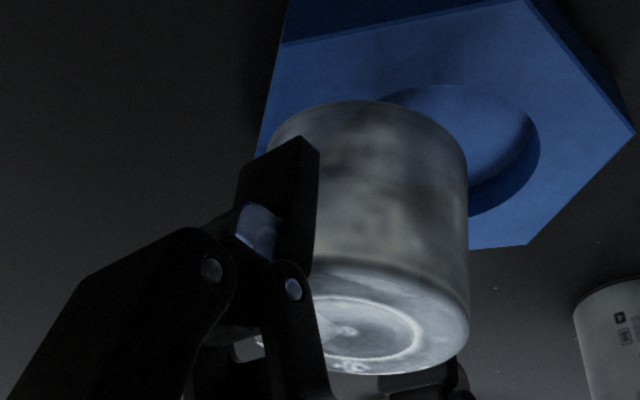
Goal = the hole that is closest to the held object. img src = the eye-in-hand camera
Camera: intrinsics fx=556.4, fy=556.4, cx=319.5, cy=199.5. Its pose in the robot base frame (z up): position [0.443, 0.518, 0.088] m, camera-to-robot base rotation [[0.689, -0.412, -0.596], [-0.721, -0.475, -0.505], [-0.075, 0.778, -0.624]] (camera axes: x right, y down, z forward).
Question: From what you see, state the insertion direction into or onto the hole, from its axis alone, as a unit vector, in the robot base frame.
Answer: [0.00, 0.00, -1.00]
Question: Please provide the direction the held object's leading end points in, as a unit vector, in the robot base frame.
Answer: [0.06, -0.03, -1.00]
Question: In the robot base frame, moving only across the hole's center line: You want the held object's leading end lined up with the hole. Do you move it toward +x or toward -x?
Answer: +x
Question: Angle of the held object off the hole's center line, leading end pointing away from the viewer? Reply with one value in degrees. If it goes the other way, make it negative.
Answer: -1
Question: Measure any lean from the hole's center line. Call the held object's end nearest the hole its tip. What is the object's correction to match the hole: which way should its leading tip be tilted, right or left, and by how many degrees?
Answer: Left, 4 degrees
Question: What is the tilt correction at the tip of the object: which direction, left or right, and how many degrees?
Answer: Left, 4°
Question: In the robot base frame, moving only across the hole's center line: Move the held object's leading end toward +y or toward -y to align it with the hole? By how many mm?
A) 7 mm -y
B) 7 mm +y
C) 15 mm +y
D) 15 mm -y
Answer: D
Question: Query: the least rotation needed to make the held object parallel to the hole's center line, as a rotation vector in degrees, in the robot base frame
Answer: [2, 3, 0]
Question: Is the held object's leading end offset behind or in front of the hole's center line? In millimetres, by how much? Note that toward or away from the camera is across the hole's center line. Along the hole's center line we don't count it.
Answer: In front, 3 mm
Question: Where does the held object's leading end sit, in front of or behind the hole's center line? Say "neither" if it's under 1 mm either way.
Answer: In front
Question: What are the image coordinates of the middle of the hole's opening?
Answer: x=425, y=162
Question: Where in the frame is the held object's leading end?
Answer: x=356, y=173
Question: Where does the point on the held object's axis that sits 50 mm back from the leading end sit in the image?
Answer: x=336, y=329
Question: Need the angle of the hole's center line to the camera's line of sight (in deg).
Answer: 47 degrees
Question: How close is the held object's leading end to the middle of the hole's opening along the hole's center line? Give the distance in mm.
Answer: 6 mm
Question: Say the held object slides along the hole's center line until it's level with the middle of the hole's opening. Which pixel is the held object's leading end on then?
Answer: x=357, y=158
